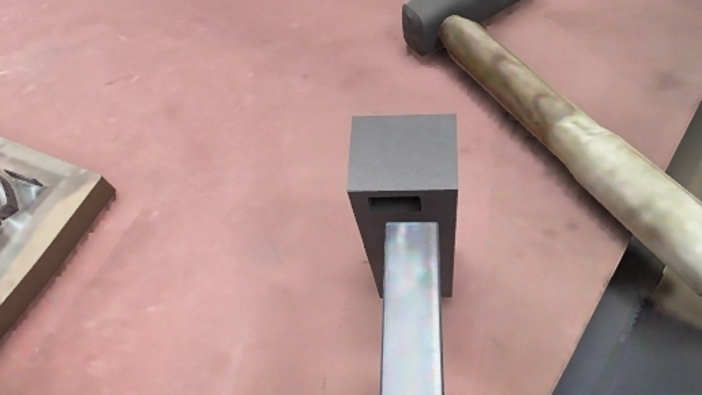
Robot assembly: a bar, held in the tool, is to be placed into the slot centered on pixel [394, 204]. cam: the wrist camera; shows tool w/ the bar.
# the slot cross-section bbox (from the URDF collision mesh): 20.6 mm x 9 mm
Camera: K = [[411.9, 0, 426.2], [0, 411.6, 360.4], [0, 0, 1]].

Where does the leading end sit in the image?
(412, 228)
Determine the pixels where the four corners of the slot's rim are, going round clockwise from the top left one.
(367, 197), (420, 196), (421, 211), (370, 212)
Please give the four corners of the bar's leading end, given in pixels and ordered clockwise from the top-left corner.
(385, 220), (438, 220), (438, 235), (387, 235)
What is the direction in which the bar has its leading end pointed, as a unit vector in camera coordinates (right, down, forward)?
[-0.01, -0.91, 0.41]
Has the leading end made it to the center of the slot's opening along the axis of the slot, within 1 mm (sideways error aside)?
No
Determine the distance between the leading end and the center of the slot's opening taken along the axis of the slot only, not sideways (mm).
14
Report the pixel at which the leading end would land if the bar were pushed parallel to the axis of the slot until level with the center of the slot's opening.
(412, 197)
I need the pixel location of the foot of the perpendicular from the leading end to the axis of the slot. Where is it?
(393, 234)
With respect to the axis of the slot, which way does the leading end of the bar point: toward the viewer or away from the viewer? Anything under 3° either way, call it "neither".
Away
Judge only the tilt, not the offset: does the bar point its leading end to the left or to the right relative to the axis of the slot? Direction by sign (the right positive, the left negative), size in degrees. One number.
-0.5
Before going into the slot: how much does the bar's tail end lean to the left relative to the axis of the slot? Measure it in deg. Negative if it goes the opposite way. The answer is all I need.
-0.5
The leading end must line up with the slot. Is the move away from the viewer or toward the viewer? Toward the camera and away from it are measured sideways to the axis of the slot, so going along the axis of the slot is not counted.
Away
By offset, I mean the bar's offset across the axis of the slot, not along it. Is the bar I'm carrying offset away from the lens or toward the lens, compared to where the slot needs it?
It's offset toward the lens.
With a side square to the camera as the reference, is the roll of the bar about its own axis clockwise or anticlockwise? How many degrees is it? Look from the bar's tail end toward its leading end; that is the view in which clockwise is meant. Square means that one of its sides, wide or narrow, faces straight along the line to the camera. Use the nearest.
1.5° anticlockwise
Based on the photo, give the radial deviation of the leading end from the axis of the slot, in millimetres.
8
